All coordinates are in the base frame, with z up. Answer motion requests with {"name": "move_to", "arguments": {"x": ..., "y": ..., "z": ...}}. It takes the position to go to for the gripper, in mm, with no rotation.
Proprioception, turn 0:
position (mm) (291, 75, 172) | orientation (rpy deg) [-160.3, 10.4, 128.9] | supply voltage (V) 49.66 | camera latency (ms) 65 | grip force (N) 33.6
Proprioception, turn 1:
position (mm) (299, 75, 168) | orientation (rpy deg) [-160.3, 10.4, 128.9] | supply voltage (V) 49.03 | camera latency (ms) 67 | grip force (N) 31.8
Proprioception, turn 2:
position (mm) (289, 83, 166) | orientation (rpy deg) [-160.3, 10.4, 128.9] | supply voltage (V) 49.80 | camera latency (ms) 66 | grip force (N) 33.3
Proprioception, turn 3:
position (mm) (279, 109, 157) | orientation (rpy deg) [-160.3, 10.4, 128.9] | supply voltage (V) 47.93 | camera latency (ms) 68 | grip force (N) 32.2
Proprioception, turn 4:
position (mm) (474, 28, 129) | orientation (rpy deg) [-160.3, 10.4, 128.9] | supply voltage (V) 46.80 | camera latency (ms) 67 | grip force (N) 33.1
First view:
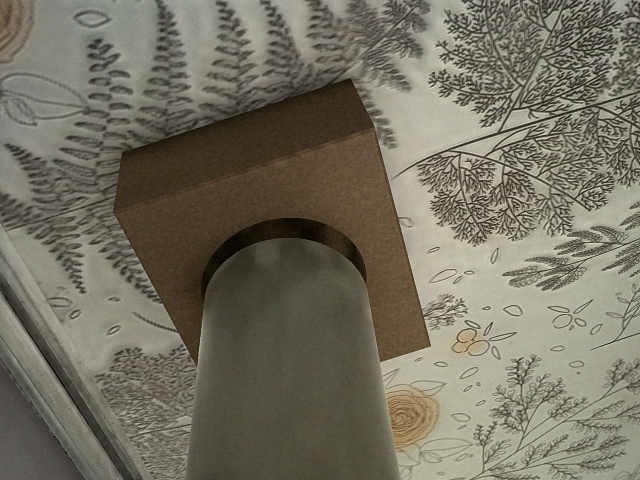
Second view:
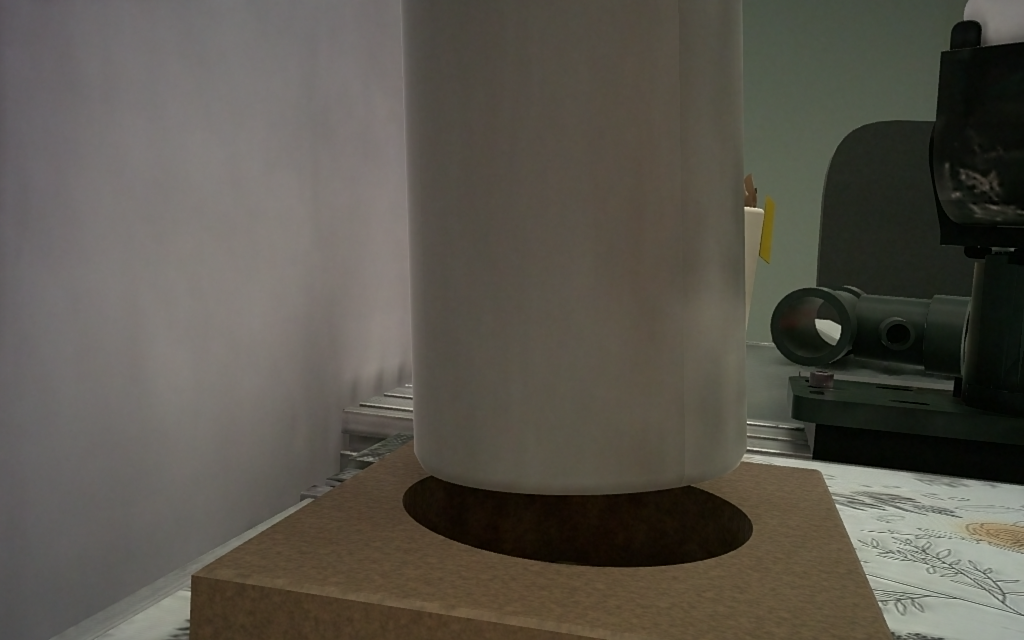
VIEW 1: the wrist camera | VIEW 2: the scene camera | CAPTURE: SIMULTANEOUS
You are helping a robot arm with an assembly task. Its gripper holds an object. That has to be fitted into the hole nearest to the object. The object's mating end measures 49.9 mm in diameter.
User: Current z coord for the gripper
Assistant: 129 mm

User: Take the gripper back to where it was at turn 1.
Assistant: {"name": "move_to", "arguments": {"x": 299, "y": 75, "z": 168}}

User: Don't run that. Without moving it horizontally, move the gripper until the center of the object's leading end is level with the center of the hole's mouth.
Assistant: {"name": "move_to", "arguments": {"x": 474, "y": 28, "z": 122}}
